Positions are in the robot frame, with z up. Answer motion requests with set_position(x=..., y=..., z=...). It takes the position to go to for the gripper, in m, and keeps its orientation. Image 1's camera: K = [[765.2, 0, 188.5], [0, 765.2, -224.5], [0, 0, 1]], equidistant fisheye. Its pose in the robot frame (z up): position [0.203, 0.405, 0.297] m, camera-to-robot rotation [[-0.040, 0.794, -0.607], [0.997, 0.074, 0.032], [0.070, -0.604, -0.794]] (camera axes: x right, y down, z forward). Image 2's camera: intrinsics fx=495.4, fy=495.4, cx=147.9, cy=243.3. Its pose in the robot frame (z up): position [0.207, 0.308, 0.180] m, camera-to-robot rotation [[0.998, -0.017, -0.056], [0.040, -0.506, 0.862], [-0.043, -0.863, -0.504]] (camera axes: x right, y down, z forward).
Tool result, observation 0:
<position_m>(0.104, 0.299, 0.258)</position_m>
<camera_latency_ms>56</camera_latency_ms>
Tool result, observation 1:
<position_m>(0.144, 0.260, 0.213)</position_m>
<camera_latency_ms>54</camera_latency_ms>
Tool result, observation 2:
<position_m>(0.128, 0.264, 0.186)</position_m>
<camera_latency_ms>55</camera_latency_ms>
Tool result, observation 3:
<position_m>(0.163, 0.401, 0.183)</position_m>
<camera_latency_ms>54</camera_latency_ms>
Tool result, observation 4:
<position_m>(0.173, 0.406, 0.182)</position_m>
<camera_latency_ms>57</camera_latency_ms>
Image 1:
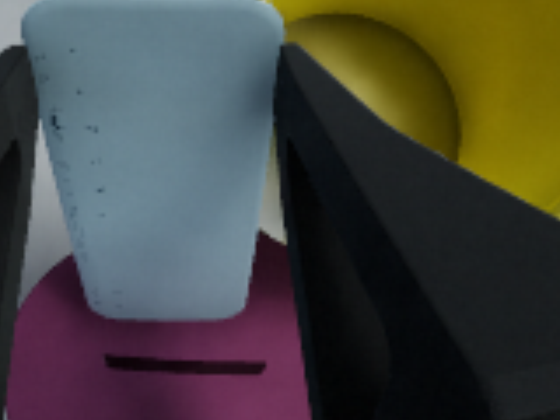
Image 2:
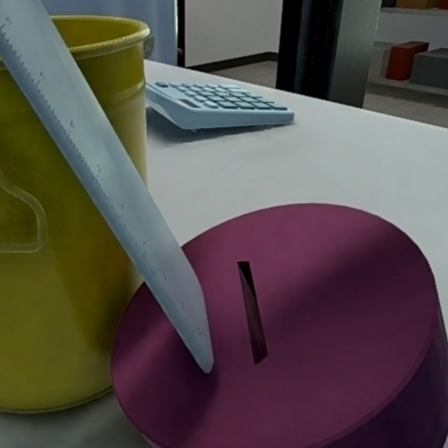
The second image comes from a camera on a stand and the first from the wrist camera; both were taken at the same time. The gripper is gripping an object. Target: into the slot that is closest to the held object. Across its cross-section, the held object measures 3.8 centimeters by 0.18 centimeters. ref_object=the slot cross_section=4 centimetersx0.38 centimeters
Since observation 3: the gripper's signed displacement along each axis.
(0.010, 0.005, -0.001)
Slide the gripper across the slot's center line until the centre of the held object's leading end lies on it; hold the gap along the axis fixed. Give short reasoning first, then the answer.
Now at (0.173, 0.406, 0.182)
Move by (0.012, 0.004, 0.006)
x: 0.173 + 0.012 = 0.185
y: 0.406 + 0.004 = 0.410
z: 0.182 + 0.006 = 0.188
Answer: set_position(x=0.185, y=0.410, z=0.188)
